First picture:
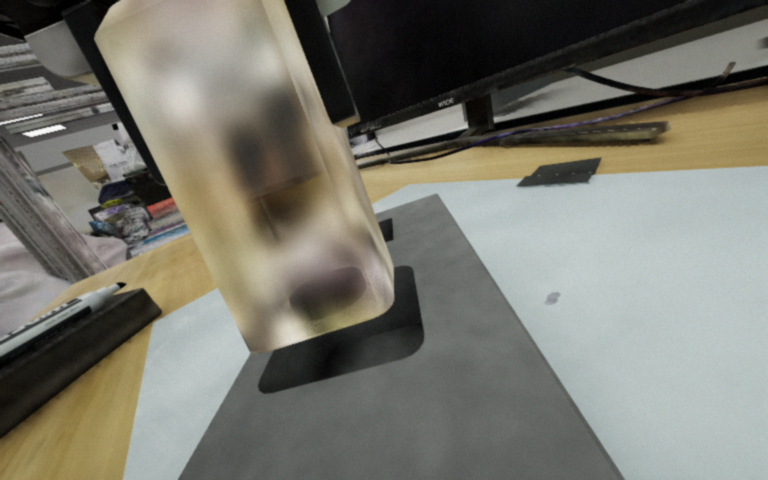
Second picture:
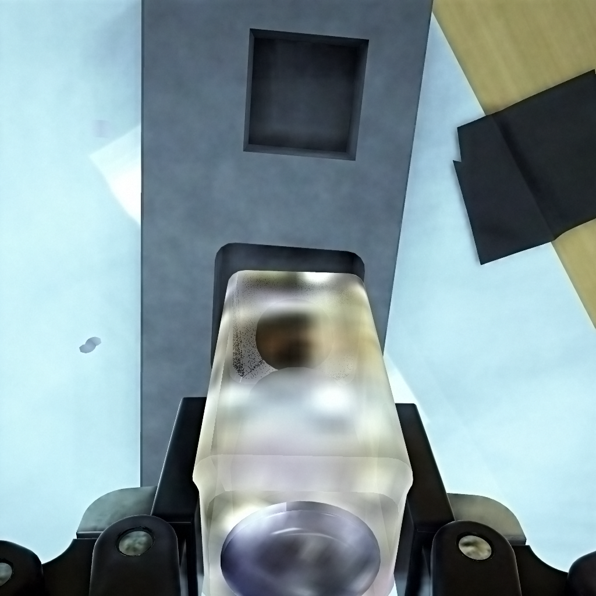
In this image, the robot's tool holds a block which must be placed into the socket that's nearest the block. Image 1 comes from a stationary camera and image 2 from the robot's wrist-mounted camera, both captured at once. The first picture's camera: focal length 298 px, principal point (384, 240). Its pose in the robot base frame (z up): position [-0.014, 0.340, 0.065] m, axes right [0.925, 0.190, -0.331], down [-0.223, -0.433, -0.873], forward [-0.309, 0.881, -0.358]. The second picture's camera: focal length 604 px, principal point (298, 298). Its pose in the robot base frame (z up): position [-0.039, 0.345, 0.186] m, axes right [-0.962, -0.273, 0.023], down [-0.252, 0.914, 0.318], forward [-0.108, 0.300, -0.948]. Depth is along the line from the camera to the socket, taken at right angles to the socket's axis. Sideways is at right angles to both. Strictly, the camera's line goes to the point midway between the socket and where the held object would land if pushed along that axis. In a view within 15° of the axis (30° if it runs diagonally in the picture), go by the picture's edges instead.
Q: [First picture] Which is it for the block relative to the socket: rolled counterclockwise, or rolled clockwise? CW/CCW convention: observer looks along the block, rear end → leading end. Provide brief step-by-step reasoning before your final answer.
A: Across its leading end, its midline runs from (274, 322) to (394, 283)
Matched to the socket, that would run from (275, 320) to (394, 284)
So it's rolled about 3° counterclockwise
So: Counterclockwise

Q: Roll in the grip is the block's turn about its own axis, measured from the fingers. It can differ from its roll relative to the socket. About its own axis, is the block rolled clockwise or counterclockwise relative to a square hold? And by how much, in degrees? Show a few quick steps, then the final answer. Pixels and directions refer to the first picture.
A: Across its leading end, its midline runs from (274, 322) to (394, 283)
Square in the fingers, that would run from (274, 322) to (394, 282)
So it's rolled about 1° clockwise
So: Clockwise, 1°

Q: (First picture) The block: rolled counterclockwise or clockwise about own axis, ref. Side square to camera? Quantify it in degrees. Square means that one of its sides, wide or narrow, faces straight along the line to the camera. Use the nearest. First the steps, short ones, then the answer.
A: Across its leading end, its midline runs from (274, 322) to (394, 283)
Square to the camera, that would run from (269, 332) to (391, 276)
So it's rolled about 19° clockwise
So: Clockwise, 19°

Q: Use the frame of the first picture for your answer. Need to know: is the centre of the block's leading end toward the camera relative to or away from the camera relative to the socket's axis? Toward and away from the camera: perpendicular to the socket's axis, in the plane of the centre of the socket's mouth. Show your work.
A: The first picture: leading end at (333, 303), socket at (346, 317)
The second picture: leading end at (294, 329), socket at (285, 318)
Let g be the gap along the axis, d the offset away from the first picture's camera, and s the offset to the right in the first picture
s ≈ -1.7 mm
In the first picture it looks 5.4 mm out along the axis: 0.85 g + 0.52 d + 0.01 s = 5.4
In the second picture it looks 3.4 mm out along the axis: 0.35 g + 0.89 d + 0.28 s = 3.4
Solving: g = 4.9 mm, d = 2.4 mm
So: Away

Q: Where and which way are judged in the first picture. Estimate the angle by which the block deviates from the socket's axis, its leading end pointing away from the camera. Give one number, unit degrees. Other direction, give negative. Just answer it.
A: -9

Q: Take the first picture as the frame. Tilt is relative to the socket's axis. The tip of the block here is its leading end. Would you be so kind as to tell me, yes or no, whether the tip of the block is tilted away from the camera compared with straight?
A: No

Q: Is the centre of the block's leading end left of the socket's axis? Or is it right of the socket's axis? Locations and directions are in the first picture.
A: Left

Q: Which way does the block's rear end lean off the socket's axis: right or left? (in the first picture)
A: Right

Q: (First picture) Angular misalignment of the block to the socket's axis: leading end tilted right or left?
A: Left
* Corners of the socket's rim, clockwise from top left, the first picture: (299, 296), (411, 262), (427, 352), (250, 398)
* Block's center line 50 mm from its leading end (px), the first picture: (262, 133)
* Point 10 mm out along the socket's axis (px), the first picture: (333, 289)
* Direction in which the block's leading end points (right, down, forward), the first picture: [0.33, 0.92, 0.20]
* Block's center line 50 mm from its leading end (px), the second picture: (297, 449)
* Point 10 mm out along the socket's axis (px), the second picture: (286, 330)
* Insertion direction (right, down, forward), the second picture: [-0.02, -0.32, 0.95]
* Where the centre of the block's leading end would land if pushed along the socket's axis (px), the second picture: (294, 323)
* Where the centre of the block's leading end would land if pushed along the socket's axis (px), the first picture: (339, 316)
